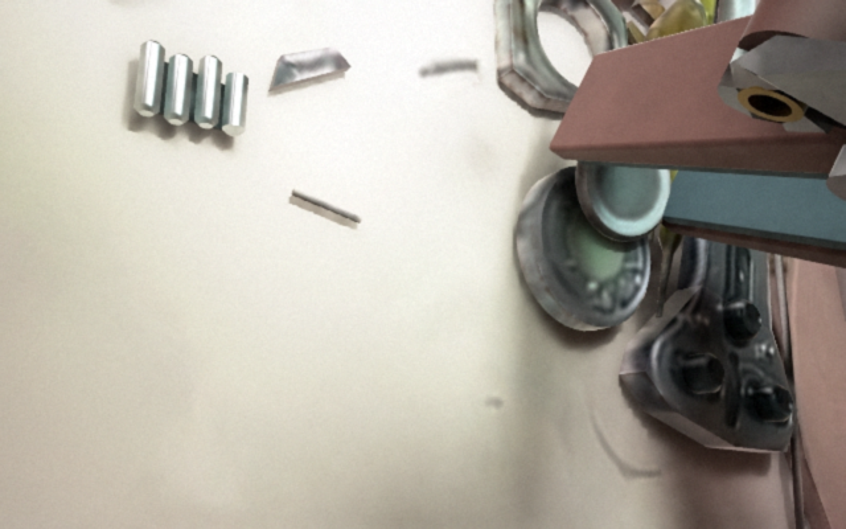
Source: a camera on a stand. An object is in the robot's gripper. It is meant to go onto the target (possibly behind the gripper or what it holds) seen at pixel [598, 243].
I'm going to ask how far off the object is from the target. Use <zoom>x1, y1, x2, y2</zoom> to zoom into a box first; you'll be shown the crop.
<zoom>396, 0, 846, 450</zoom>
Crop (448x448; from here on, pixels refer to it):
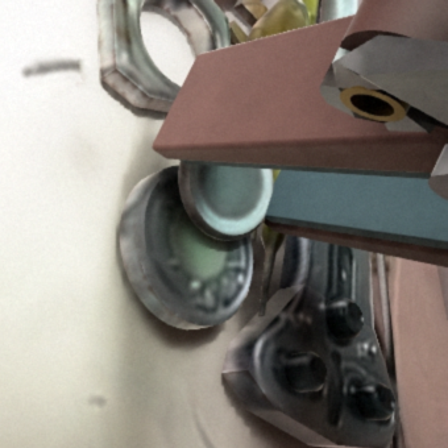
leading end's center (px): [222, 181]
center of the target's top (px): [201, 242]
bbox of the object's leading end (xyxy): [175, 123, 265, 239]
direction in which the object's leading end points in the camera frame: [-0.47, 0.01, 0.88]
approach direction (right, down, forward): [-0.54, 0.22, 0.81]
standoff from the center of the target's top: 3.5 mm
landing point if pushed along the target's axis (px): [209, 187]

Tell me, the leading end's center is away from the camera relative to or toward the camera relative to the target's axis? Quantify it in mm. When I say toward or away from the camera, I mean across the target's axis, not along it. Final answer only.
away, 8.2 mm

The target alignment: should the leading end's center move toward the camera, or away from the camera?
toward

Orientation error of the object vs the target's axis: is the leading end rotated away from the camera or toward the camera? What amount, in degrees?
away, 8°

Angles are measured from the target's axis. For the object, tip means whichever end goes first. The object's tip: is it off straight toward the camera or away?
Away, by 8°.

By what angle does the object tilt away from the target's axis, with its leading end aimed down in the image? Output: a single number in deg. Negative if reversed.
-10

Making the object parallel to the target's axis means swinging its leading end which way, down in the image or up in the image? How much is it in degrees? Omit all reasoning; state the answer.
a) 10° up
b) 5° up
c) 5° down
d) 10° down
d
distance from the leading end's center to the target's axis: 12.8 mm
